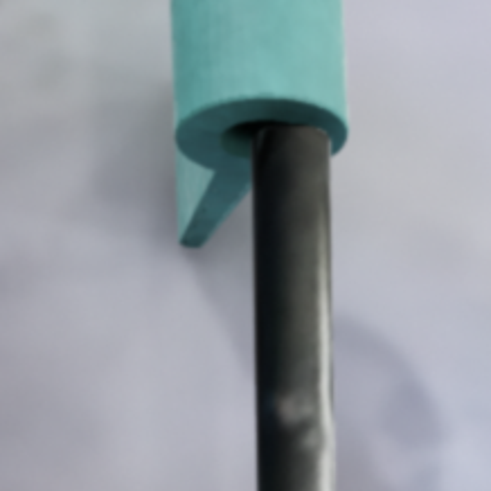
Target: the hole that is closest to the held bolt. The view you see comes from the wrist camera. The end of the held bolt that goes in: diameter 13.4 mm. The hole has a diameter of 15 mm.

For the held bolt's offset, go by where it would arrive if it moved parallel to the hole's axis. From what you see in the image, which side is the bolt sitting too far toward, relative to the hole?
The right
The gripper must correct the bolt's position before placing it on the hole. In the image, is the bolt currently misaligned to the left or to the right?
To the right
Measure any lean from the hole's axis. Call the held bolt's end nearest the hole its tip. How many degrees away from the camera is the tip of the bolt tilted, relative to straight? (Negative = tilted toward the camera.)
-4.4°
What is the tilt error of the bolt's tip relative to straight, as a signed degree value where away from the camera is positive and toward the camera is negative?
-4.4°
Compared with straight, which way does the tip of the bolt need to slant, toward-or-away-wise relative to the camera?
Away from the camera
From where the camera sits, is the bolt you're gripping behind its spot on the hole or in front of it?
In front
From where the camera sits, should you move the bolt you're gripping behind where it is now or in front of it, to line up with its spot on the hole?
Behind
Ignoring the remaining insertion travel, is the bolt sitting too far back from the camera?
No.
